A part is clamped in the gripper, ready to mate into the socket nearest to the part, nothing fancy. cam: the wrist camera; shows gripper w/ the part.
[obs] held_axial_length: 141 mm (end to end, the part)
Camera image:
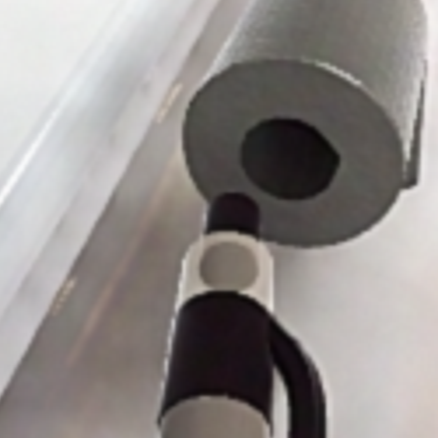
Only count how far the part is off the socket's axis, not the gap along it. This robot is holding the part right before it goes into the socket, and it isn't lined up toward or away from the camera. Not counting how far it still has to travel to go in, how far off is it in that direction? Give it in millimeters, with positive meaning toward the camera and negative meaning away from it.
+3 mm
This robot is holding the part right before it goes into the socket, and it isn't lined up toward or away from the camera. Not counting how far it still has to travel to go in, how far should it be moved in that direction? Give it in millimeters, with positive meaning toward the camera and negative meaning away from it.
-3 mm
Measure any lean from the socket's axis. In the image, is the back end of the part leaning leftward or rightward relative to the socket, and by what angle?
Rightward, 11°
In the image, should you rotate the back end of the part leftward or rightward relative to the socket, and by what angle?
Leftward, 11°
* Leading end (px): (233, 212)
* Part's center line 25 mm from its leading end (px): (219, 362)
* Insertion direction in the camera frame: [0.23, -0.57, 0.79]
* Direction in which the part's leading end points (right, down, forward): [0.03, -0.59, 0.80]
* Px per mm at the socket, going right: 6.7
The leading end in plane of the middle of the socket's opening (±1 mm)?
No
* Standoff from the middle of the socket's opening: 20 mm
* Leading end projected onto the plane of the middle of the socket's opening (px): (268, 131)
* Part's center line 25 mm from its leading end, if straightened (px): (171, 356)
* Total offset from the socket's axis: 6 mm
